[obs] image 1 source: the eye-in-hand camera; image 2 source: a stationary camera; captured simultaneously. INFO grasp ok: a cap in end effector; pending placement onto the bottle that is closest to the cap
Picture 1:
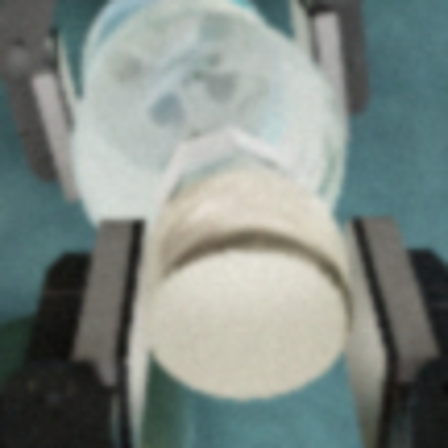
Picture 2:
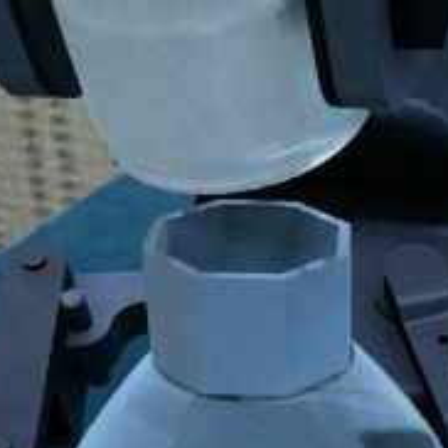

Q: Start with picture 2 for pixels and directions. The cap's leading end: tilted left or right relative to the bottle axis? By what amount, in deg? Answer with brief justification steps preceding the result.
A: Leading end at x=241, y=114
10 mm back along its center line: x=218, y=32
If it were straight, that would be at x=236, y=22
The difference has a component of 19.0 px left
At about 9.51 px/mm, that's 19.0 / 9.51 = 2.0 mm
Its back end leans asin(2.0 / 10) = 12° that way, so its leading end points right
So: right, 12°
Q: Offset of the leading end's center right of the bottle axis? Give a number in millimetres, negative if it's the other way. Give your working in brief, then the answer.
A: Leading end at x=241, y=114, bottle at x=249, y=236
Gap along the axis ≈ 14.8 mm
Pushed straight on, it lands at x=248, y=236
Its miss has a component of 1.1 px left
Scale that way ≈ 8.5 px/mm
Offset = 1.1 / 8.5 = 0.1 mm
So: -0.1
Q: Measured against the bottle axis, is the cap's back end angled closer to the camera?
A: yes
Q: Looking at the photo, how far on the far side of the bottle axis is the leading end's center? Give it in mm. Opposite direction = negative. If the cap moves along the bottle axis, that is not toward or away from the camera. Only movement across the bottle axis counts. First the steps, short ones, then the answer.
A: Picture 2: leading end at x=241, y=114, bottle at x=249, y=236
Picture 1: leading end at x=244, y=249, bottle at x=234, y=219
Let g be the gap along the axis, d the offset away from picture 2's camera, and s the offset to the right in picture 2
s ≈ -0.1 mm
In picture 2 it looks 13.6 mm out along the axis: 0.92 g + 0.38 d = 13.6
In picture 1 it looks 4.9 mm out along the axis: 0.32 g - 0.94 d - 0.1 s = 4.9
Solving: g = 14.8 mm, d = -0.1 mm
So: -0.1
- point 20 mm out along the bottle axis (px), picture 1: x=248, y=259
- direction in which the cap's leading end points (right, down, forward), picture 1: [0.03, -0.48, 0.88]
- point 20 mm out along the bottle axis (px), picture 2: x=240, y=66
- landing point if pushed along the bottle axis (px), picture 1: x=234, y=220
